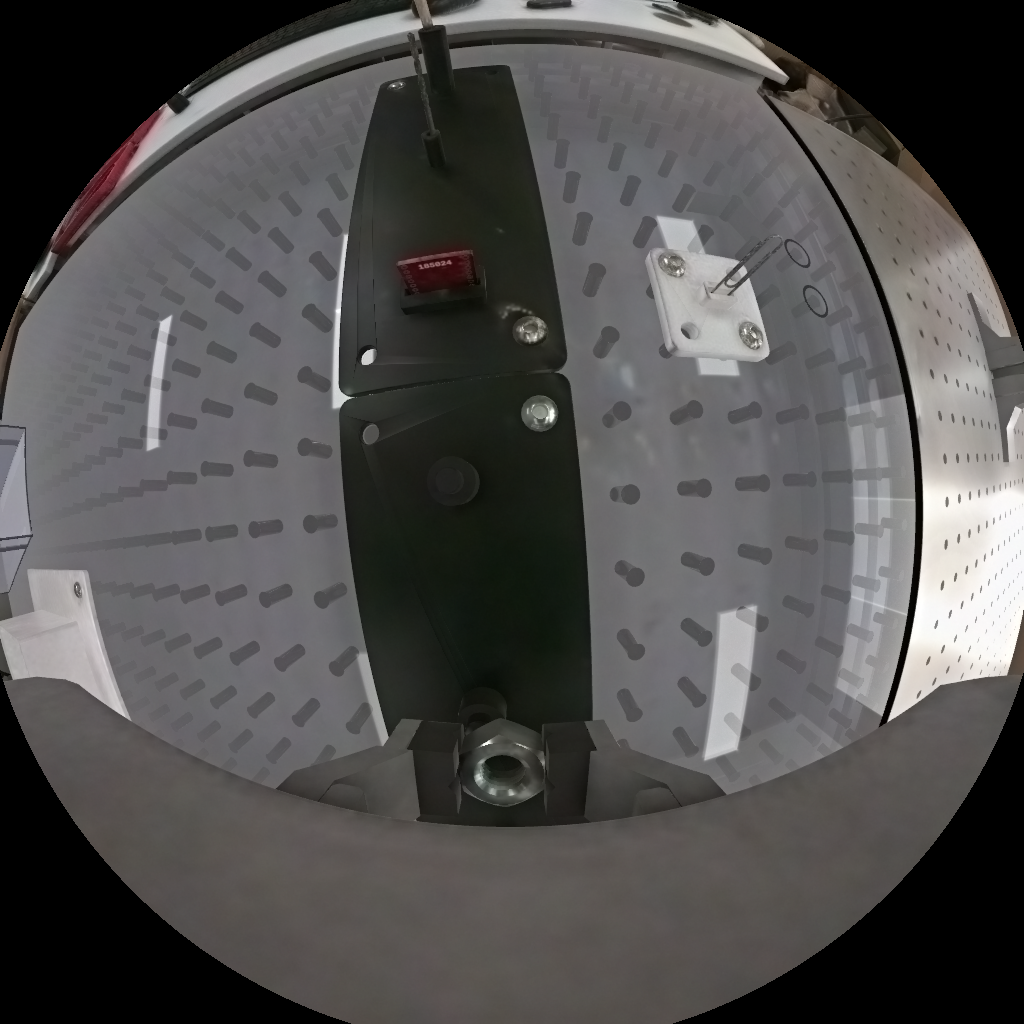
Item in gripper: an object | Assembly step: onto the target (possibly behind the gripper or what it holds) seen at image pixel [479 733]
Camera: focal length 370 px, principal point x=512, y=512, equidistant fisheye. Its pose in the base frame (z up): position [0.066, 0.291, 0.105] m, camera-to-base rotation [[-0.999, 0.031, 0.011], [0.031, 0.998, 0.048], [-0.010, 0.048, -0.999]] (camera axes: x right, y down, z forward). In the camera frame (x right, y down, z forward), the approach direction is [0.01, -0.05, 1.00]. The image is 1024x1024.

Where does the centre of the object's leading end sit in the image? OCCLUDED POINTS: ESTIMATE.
x=503, y=752
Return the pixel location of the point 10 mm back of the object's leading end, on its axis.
x=502, y=775
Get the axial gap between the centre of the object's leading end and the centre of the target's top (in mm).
13.0
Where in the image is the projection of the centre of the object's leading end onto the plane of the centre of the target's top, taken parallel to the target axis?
x=504, y=724
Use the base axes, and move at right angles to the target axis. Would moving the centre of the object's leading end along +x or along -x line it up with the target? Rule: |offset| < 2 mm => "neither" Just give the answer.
+x
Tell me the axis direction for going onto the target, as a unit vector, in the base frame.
[0.00, 0.00, -1.00]
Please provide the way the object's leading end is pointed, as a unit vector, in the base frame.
[0.02, 0.14, -0.99]
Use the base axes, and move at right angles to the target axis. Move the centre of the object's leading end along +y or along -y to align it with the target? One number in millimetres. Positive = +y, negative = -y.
3.5
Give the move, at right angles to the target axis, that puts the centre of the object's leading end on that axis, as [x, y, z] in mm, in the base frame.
[7.2, 3.5, 0.0]
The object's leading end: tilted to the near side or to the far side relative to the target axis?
far side
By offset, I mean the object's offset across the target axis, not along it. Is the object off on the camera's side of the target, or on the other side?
the camera's side
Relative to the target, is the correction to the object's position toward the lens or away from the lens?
Away from the lens
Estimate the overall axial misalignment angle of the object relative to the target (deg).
8
